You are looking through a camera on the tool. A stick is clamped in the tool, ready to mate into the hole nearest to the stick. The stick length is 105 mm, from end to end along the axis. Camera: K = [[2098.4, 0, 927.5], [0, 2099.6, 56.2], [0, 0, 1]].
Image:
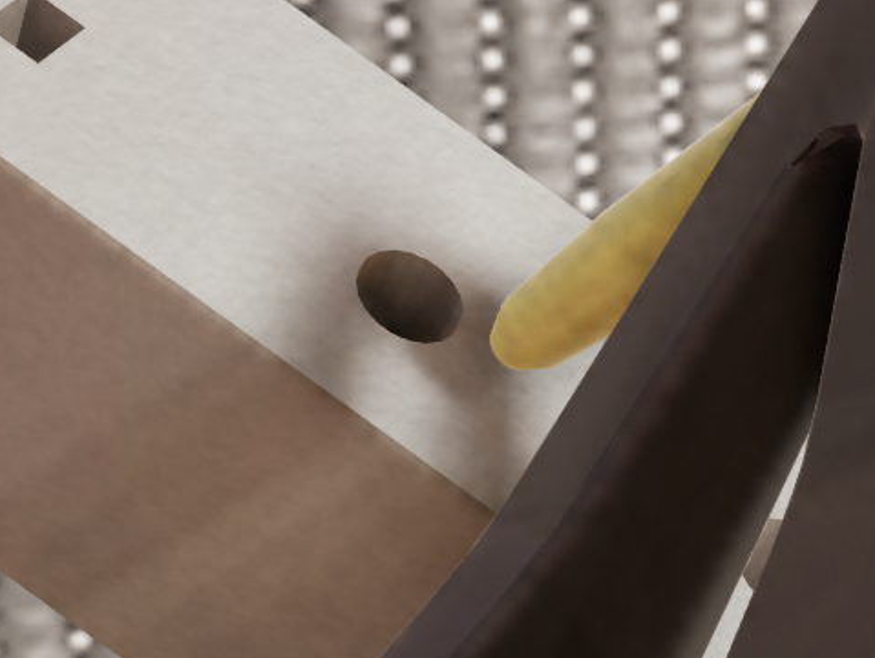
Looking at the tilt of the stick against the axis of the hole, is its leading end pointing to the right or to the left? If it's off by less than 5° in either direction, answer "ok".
left
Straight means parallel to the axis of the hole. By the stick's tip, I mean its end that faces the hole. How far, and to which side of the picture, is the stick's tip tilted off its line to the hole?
13° to the left
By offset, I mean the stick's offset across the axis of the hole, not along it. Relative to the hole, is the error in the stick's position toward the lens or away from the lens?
Toward the lens
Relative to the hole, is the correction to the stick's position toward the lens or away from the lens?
Away from the lens
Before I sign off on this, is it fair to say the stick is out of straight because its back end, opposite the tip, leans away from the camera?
No
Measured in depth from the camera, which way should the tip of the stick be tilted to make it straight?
Toward the camera
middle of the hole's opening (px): [410, 296]
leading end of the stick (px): [511, 347]
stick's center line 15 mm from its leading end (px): [632, 260]
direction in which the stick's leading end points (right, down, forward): [-0.59, 0.42, 0.69]
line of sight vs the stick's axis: 33°
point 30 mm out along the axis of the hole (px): [561, 1]
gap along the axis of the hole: 6.3 mm
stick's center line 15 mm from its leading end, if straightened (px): [593, 207]
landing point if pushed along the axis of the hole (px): [480, 399]
